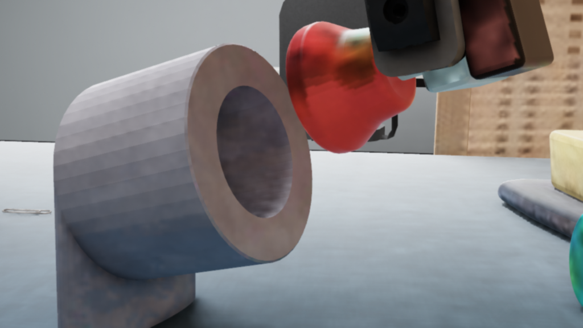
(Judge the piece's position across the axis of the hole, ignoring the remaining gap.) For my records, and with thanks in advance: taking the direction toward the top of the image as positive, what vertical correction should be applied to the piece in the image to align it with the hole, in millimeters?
-13 mm

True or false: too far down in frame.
False

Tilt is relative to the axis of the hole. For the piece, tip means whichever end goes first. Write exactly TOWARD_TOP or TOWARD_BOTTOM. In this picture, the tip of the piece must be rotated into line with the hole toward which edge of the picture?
TOWARD_TOP

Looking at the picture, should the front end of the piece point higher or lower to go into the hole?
higher

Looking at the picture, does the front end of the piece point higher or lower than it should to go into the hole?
lower

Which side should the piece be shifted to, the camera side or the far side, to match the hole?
The camera side, 11 mm.

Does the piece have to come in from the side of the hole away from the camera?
Yes

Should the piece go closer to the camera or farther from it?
Closer

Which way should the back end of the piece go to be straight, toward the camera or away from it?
Away from the camera, by 4.3°.

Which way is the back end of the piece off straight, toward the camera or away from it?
Toward the camera, by 4.3°.

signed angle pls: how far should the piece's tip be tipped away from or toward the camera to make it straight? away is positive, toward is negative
-4.3°
